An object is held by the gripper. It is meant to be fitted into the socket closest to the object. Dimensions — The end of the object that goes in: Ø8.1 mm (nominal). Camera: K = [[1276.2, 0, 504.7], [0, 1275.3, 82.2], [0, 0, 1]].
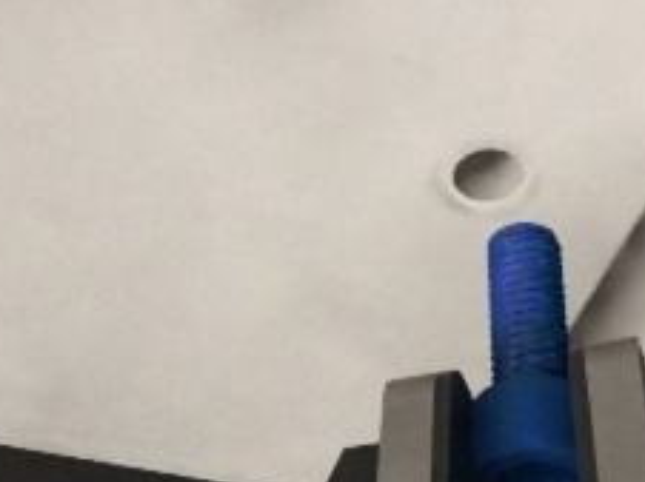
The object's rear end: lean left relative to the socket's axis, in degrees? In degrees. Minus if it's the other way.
1
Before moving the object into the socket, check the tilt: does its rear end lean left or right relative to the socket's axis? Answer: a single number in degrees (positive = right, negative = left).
-1
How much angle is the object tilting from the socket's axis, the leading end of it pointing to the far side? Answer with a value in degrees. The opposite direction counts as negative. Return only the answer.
-8
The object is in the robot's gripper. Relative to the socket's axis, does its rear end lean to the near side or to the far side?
Far side
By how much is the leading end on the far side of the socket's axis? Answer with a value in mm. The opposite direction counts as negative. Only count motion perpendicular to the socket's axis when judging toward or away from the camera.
-8
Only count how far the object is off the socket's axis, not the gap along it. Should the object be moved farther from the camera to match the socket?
Yes
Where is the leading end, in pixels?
(523, 244)
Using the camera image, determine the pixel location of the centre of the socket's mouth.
(488, 176)
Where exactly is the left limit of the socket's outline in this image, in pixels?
(453, 179)
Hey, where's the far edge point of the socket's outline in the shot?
(491, 202)
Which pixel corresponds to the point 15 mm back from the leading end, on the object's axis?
(530, 362)
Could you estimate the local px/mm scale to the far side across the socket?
5.7
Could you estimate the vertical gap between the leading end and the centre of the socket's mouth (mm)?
20
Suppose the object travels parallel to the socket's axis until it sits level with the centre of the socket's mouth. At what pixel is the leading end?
(513, 126)
